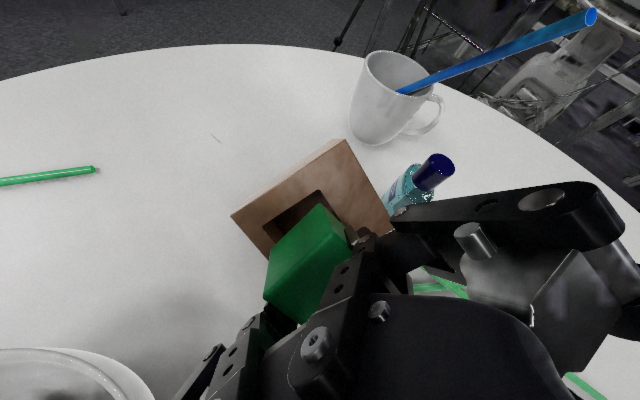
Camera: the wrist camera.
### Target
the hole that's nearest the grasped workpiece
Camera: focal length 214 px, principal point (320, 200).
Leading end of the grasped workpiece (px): (318, 246)
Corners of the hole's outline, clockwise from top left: (261, 226), (318, 188), (353, 240), (300, 274)
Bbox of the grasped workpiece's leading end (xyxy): [269, 201, 364, 287]
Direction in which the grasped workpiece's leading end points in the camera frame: [-0.13, -0.28, 0.95]
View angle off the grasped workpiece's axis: 30 deg
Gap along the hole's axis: 7.4 mm
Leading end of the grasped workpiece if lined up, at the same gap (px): (309, 238)
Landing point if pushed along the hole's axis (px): (317, 242)

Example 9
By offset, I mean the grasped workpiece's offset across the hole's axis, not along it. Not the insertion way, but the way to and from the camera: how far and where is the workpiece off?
8.4 mm too far from the camera

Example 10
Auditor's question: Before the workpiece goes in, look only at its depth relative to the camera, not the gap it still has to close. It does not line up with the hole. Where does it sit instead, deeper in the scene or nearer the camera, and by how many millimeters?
Deeper in the scene, 8.4 mm

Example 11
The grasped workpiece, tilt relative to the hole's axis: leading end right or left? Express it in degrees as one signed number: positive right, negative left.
-1

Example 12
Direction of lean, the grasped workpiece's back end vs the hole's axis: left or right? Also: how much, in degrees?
Right, 1 deg

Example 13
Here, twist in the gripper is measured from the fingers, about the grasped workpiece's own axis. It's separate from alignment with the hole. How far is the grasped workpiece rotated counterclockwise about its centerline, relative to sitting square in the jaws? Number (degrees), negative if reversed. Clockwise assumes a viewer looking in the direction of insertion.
7

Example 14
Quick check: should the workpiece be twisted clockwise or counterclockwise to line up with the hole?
clockwise

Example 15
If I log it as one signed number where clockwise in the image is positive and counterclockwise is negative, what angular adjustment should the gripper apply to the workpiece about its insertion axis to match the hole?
11°
